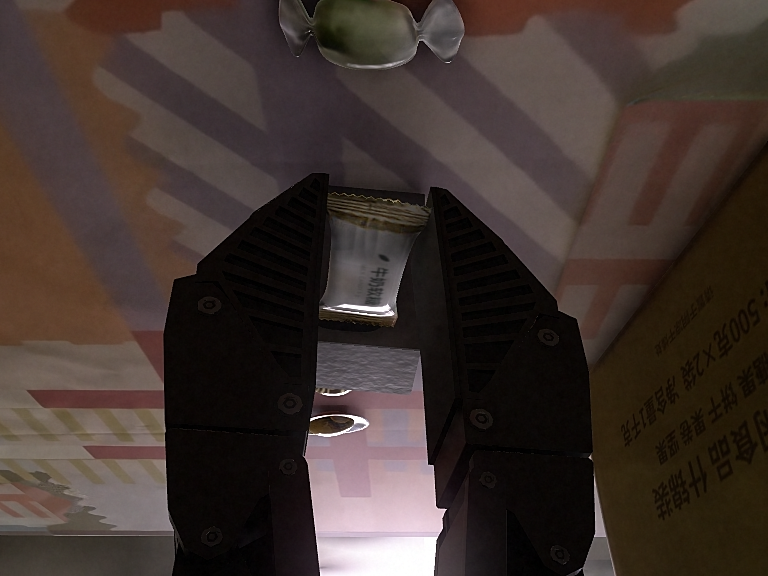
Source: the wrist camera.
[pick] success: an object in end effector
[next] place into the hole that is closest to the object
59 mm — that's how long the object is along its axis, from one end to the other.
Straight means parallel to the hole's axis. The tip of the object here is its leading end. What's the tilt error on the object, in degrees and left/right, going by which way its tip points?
4° left
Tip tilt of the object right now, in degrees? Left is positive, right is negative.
+4°
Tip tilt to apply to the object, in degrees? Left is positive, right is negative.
-4°
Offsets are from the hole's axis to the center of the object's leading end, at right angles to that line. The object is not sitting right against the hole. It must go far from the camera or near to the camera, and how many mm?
Far from the camera, by 2.5 mm.
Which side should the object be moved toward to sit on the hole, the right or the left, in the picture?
left
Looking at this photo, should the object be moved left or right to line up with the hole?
It should be moved left.
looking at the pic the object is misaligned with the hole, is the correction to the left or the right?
to the left
